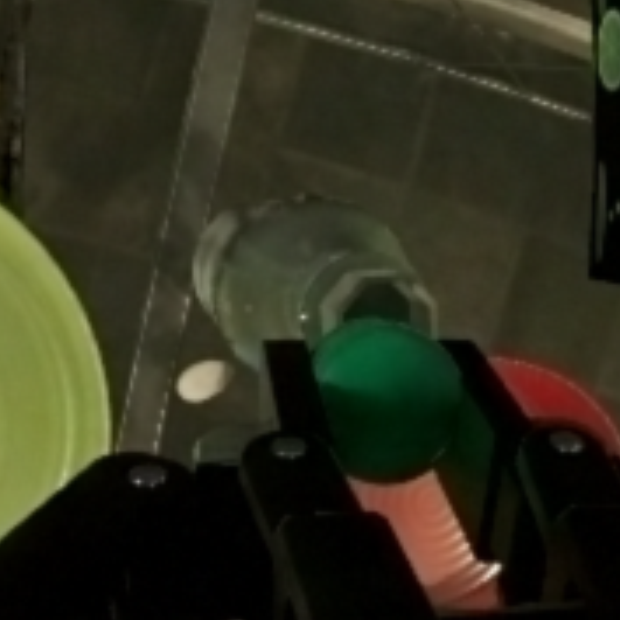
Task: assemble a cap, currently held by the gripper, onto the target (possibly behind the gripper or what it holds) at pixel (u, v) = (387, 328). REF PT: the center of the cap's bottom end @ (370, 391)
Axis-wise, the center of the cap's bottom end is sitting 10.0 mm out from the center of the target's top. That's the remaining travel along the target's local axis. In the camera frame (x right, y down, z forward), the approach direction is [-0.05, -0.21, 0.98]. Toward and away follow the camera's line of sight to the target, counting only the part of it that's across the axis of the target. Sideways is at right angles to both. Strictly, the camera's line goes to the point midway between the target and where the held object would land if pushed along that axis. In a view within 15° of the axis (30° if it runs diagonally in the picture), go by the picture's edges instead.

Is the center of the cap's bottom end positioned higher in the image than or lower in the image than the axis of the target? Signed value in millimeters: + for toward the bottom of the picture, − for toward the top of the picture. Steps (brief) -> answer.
Leading end at (370, 391), target at (387, 328)
Gap along the axis ≈ 10.0 mm
Pushed straight on, it lands at (357, 381)
Its miss has a component of 61.0 px toward the bottom of the picture
Scale that way ≈ 5.56 px/mm
Offset = 61.0 / 5.56 = 11.0 mm
So: 11.0

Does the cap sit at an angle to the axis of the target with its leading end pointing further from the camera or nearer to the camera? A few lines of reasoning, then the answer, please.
Leading end at (370, 391)
10 mm back along its center line: (382, 401)
If it were straight, that would be at (386, 403)
The difference has a component of 4.2 px nearer to the camera
At about 5.89 px/mm, that's 4.2 / 5.89 = 0.7 mm
Its rear end leans asin(0.7 / 10) = 4° that way, so its leading end points further from the camera
So: Further
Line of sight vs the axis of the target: 17°
